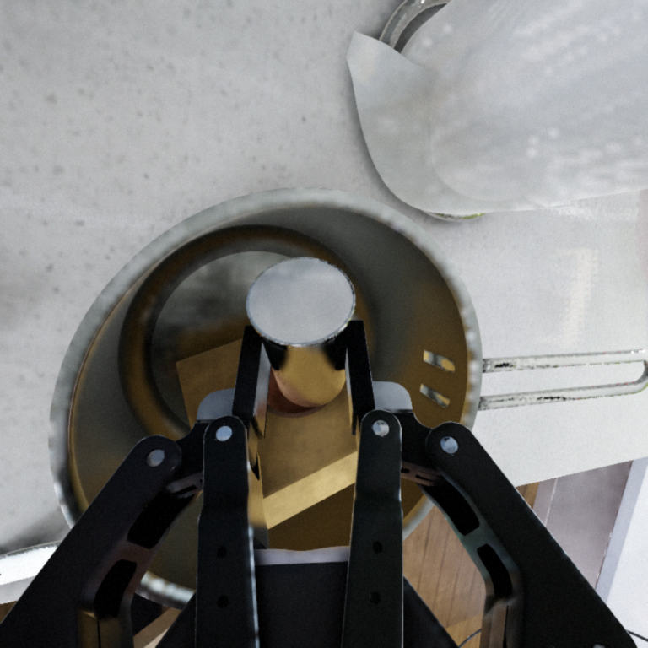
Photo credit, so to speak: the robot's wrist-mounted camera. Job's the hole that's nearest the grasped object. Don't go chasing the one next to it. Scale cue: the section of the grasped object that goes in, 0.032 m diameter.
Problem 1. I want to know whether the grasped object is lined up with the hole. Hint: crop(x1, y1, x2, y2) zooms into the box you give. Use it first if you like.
crop(220, 200, 470, 450)
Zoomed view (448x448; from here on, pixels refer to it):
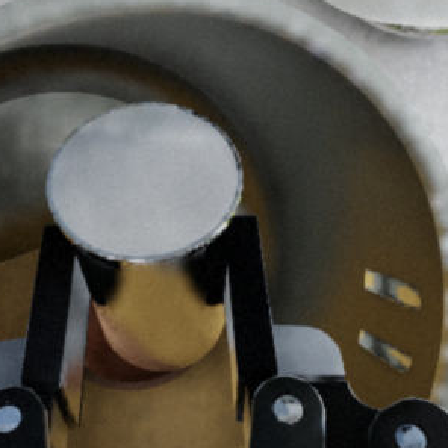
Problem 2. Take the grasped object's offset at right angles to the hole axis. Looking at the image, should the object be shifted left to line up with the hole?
Yes
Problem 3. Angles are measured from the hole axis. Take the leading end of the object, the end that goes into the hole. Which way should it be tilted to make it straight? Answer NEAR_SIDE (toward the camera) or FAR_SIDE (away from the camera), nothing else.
NEAR_SIDE
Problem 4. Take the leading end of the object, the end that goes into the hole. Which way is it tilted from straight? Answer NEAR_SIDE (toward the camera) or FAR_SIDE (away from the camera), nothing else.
FAR_SIDE
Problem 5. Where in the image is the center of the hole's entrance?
[137, 329]
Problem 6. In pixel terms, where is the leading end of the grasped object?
[163, 312]
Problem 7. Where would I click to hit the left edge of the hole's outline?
[74, 339]
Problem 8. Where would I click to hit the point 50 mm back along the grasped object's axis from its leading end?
[148, 206]
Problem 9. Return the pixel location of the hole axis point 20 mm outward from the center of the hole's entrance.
[128, 276]
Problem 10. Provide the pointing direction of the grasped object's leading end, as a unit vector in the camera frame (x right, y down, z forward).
[0.03, 0.53, 0.85]
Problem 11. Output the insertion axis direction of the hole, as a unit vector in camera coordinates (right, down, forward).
[0.05, 0.76, 0.65]
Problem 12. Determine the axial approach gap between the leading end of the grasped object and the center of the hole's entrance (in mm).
5.0 mm
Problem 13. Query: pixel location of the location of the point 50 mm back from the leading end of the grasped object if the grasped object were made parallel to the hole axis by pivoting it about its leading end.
[144, 152]
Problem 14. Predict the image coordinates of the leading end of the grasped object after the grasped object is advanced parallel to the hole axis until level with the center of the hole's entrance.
[165, 325]
